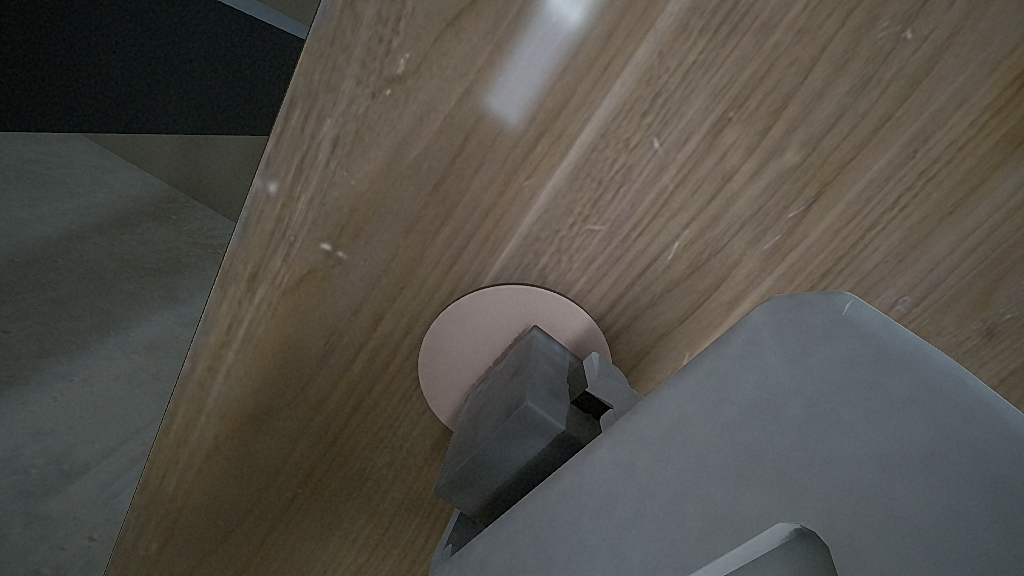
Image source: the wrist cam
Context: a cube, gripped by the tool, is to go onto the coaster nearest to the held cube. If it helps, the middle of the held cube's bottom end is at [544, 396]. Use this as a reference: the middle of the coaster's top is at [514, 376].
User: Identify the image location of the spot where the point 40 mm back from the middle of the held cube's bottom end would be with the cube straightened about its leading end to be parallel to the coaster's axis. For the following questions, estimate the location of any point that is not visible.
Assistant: [549, 464]
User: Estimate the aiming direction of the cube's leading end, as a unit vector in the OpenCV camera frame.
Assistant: [0.10, -0.36, 0.93]
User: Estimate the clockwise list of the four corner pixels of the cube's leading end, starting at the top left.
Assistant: [535, 322], [629, 395], [553, 460], [464, 397]
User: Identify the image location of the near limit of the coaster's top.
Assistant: [512, 284]
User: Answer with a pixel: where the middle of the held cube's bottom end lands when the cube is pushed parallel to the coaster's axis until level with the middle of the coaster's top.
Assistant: [543, 376]
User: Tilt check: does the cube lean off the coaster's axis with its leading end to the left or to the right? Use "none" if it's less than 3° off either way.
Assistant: right
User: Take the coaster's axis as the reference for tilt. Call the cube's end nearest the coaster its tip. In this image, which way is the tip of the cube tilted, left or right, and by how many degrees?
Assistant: Right, 4 degrees
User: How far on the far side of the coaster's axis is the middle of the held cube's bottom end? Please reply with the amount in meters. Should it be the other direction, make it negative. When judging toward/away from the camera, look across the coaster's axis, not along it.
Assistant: -0.0002
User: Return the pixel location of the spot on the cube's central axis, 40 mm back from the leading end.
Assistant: [542, 464]
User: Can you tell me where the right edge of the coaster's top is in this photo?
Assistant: [613, 377]
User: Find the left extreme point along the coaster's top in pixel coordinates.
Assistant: [417, 376]
